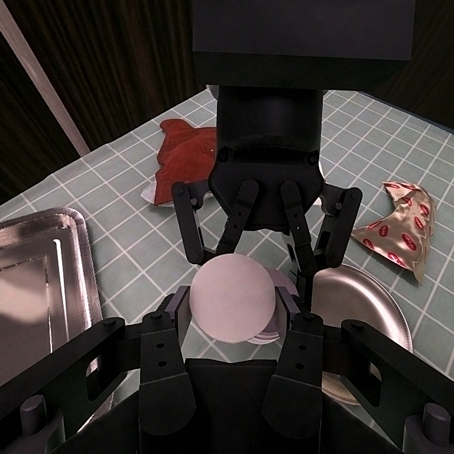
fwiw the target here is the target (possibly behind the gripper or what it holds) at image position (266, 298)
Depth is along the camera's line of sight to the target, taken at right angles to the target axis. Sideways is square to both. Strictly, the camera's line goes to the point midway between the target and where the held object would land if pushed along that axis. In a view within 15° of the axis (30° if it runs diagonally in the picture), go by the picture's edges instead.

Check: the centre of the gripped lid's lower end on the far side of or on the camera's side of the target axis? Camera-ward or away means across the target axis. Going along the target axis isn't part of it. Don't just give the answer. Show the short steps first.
Lower end at (232, 297), target at (266, 298)
Gap along the axis ≈ 4.3 mm
Pushed straight on, it lands at (232, 299)
Its miss has a component of 16.0 px towards the camera
Scale that way ≈ 1.49 px/mm
Offset = 16.0 / 1.49 = 10.7 mm
Final answer: camera's side
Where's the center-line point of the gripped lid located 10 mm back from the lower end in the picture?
(232, 294)
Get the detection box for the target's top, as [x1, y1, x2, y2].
[232, 266, 299, 335]
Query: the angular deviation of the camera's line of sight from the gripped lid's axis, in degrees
10°
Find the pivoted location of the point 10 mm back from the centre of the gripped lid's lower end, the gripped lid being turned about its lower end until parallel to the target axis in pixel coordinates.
(233, 293)
